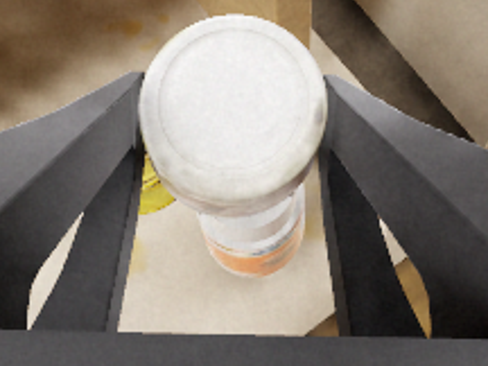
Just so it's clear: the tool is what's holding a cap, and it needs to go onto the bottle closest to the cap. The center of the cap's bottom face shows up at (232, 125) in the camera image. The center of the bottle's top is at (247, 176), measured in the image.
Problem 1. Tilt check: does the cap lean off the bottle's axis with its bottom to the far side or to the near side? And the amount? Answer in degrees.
Far side, 7°
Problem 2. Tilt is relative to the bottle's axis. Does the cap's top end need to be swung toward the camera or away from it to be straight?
The top end needs to be swung away from the camera.
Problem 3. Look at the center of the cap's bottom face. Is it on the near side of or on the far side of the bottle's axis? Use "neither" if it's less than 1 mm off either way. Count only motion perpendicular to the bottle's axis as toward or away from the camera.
Near side
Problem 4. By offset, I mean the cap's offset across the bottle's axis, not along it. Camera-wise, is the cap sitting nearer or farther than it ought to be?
nearer
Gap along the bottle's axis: 4.41 cm
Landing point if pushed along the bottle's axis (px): (247, 204)
